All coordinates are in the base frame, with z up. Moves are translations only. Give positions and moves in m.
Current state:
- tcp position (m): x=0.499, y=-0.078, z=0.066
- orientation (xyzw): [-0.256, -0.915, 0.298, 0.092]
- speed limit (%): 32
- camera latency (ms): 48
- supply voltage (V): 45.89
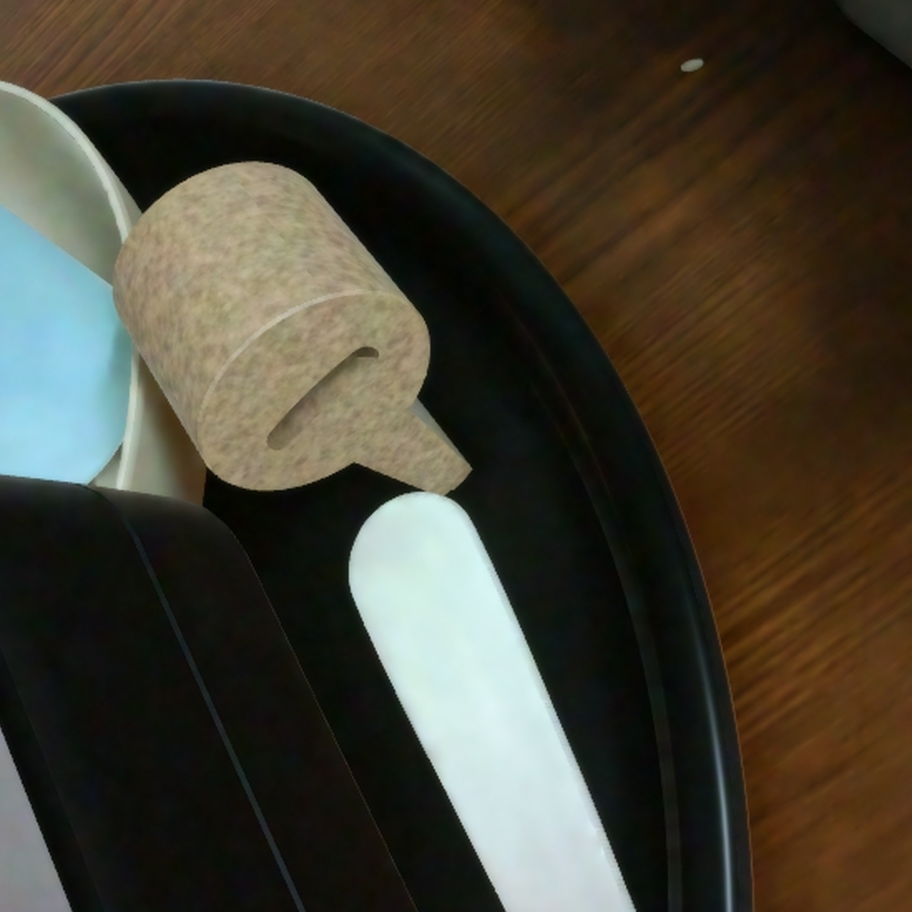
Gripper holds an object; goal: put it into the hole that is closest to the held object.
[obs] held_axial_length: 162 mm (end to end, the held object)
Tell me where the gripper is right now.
x=0.499, y=-0.078, z=0.066
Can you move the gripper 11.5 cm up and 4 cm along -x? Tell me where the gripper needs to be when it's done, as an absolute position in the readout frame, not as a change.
x=0.459, y=-0.078, z=0.181
